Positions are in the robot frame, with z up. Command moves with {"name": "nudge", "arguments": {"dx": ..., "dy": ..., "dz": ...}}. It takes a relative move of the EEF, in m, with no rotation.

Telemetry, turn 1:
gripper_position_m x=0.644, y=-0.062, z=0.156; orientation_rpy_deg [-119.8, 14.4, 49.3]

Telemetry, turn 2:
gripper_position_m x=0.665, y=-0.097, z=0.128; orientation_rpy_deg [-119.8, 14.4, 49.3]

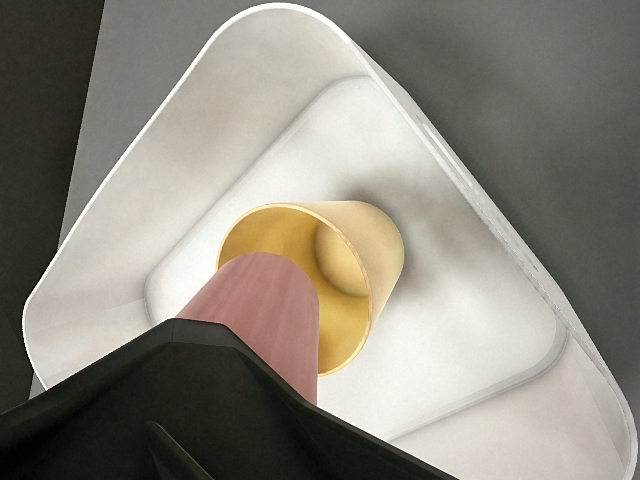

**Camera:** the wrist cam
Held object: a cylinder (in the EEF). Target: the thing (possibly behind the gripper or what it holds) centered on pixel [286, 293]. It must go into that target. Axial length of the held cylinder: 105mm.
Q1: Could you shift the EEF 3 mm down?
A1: {"name": "nudge", "arguments": {"dx": 0.000, "dy": 0.000, "dz": -0.003}}
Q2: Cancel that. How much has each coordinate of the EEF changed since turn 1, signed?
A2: x=0.021, y=-0.035, z=-0.028
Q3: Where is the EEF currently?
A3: x=0.665, y=-0.097, z=0.128
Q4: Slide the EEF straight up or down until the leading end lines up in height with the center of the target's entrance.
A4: {"name": "nudge", "arguments": {"dx": 0.000, "dy": 0.000, "dz": -0.017}}
